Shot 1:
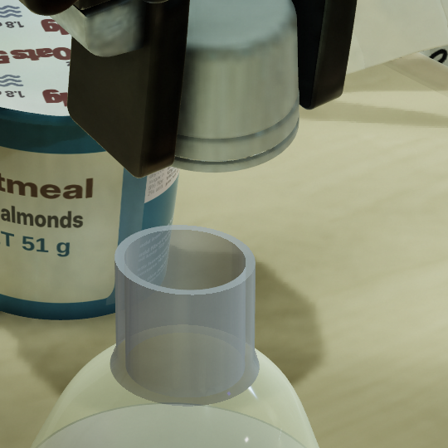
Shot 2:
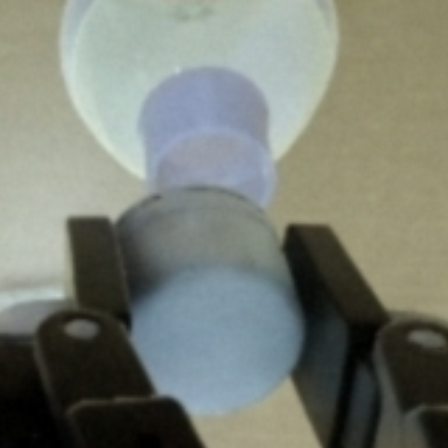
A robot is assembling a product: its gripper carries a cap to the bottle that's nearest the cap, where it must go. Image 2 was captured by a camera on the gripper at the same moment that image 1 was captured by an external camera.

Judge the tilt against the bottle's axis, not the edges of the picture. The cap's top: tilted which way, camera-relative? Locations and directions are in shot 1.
Toward the camera.
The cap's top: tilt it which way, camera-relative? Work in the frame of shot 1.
Away from the camera.
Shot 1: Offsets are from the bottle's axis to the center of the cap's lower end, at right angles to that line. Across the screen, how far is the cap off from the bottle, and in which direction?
3.3 mm to the right
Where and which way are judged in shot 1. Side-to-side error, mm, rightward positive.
3.3 mm
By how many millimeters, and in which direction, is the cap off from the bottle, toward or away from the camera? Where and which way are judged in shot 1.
4.2 mm away from the camera
